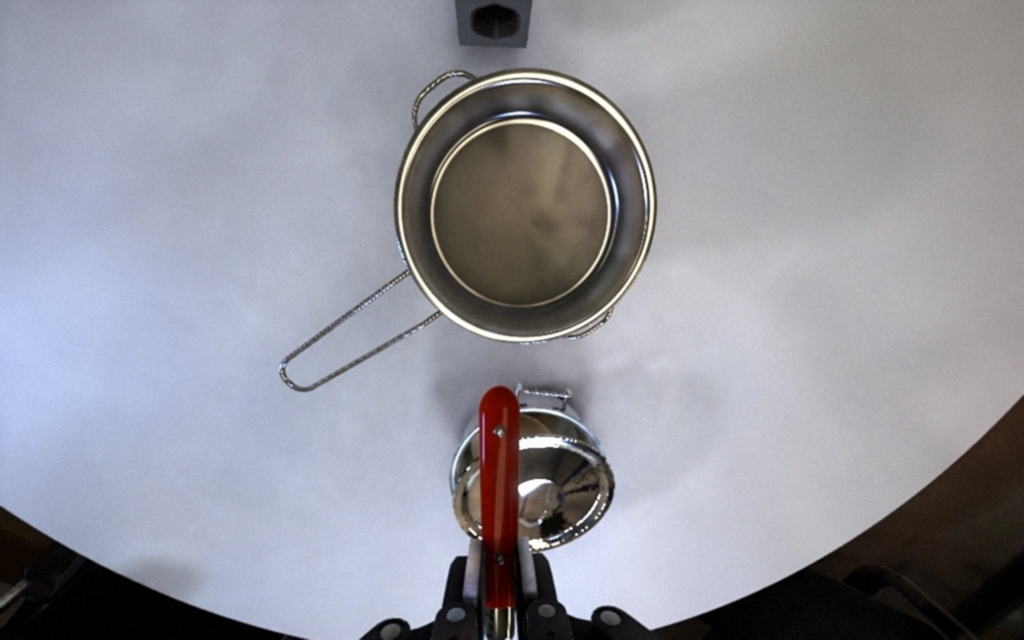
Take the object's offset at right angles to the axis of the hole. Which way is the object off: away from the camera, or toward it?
away
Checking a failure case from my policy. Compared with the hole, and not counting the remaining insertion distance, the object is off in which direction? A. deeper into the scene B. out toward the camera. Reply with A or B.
A
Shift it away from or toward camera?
Toward
